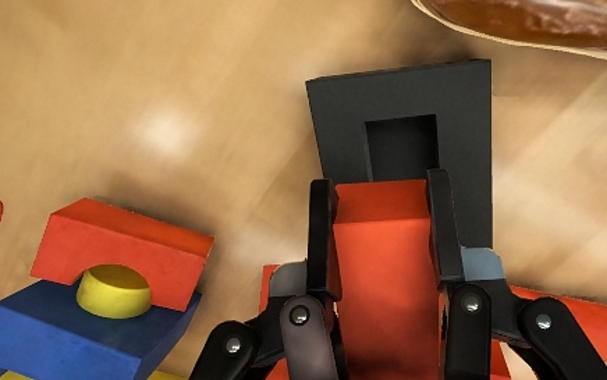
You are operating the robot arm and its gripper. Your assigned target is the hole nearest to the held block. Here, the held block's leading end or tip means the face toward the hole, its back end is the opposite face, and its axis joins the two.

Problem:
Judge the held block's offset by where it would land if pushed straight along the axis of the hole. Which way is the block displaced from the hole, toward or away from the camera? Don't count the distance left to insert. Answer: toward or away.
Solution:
away
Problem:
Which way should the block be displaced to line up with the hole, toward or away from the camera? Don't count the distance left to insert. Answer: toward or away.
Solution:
toward
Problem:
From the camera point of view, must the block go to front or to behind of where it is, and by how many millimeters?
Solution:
To front, 18.9 mm
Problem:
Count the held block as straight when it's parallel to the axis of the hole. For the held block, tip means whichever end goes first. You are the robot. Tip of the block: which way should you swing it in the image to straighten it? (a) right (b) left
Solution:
a
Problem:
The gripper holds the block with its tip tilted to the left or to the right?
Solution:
The tip is tilted to the left.
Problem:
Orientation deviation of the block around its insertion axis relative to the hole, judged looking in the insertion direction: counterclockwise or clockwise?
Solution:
clockwise
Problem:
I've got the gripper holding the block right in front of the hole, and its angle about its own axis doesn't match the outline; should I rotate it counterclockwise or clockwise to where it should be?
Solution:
Rotate it 3.6° counterclockwise.
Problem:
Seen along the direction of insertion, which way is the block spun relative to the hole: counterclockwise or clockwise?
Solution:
It's spun clockwise.
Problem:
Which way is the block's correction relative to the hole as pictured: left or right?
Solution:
Right
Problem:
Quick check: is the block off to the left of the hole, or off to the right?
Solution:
It's off to the left.
